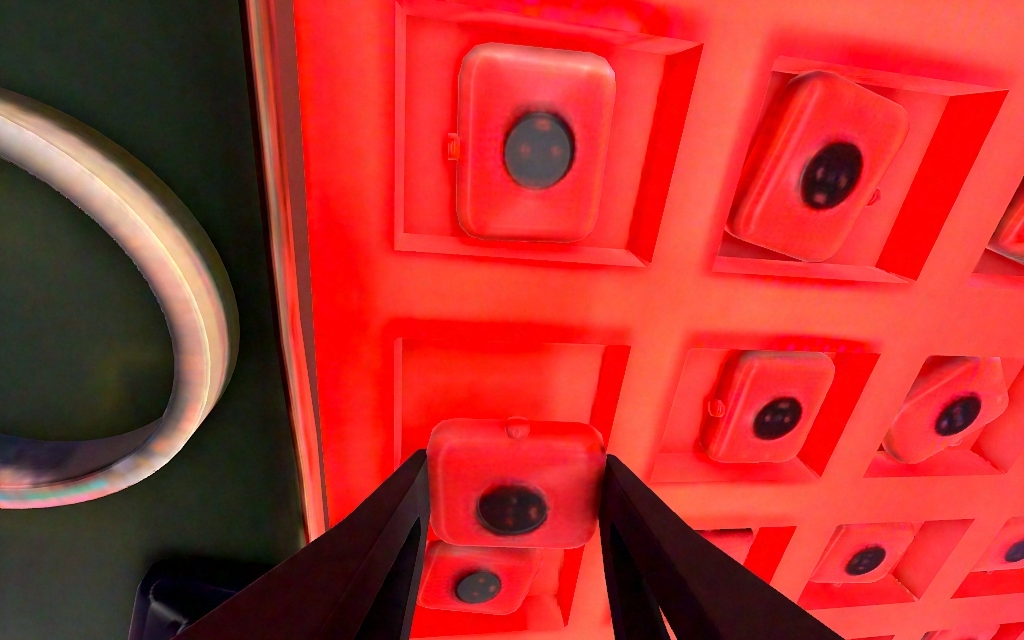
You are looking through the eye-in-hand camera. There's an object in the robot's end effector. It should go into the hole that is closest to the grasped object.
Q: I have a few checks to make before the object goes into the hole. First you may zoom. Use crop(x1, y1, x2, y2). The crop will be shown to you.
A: crop(300, 140, 800, 640)
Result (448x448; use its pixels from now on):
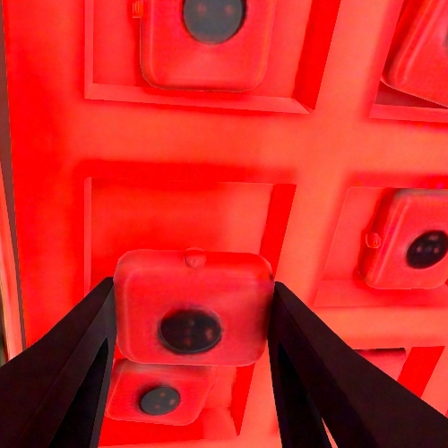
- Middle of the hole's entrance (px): (186, 249)
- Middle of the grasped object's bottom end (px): (192, 299)
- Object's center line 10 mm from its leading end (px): (192, 327)
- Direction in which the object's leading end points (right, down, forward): [0.02, -0.41, 0.91]
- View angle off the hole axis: 37 degrees
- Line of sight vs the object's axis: 43 degrees
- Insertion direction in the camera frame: [-0.14, -0.41, 0.90]
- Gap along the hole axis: 15.4 mm
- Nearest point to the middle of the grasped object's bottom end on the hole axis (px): (194, 284)
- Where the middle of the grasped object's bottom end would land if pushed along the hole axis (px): (185, 263)

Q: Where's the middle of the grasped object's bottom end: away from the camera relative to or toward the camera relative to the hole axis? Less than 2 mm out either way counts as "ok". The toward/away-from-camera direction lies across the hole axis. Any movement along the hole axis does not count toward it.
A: Away

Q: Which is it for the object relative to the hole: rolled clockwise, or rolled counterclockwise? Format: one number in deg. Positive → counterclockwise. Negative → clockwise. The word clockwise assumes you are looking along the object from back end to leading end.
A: 5

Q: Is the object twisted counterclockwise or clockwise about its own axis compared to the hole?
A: Counterclockwise

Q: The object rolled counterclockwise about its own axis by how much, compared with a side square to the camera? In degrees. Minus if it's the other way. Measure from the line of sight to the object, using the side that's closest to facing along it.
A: -1

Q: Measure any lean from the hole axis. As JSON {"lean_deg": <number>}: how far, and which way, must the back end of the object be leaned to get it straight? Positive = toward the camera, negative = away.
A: {"lean_deg": -2}

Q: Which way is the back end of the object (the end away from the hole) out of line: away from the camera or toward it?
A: Toward it

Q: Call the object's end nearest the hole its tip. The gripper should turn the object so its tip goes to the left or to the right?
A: So the tip goes to the left.
